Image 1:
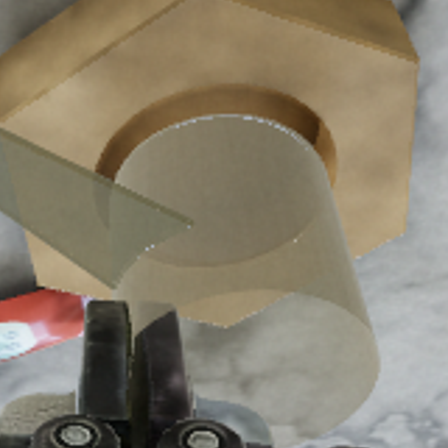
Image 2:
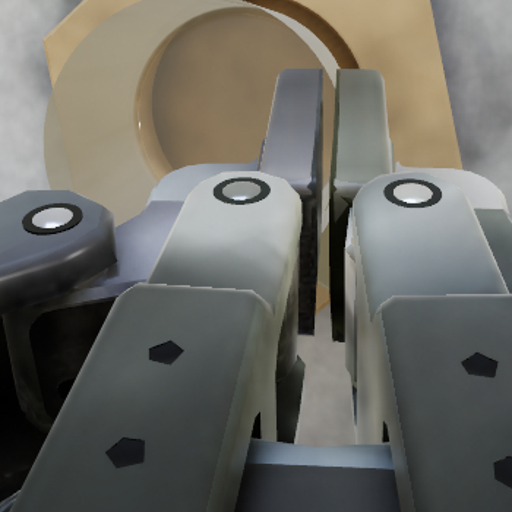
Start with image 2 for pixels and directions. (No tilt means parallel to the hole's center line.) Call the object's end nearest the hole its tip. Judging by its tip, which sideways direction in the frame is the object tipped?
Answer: Left
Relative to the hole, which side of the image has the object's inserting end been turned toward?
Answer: Left
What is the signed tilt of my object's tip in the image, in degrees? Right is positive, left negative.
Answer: -3°
